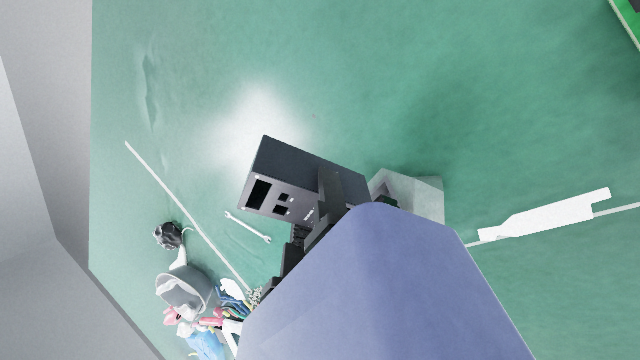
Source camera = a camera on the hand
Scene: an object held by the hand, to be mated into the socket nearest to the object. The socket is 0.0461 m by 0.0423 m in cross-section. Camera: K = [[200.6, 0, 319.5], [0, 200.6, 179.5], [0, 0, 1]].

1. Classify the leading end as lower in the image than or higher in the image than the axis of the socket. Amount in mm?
lower, 1 mm

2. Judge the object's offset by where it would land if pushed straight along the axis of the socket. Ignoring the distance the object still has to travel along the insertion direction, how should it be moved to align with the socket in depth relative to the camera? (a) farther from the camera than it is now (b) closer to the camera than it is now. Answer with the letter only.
a

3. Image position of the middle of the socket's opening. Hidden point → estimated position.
[377, 212]

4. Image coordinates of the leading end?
[356, 206]

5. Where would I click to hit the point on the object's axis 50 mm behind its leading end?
[306, 189]

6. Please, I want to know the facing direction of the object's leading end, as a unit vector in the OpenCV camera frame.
[0.88, 0.32, 0.35]

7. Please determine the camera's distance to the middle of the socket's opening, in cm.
20.2 cm

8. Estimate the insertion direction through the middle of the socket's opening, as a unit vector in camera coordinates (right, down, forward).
[0.88, 0.33, 0.35]

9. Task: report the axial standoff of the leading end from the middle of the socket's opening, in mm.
25 mm

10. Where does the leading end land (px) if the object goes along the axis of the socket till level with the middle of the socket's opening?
[378, 213]
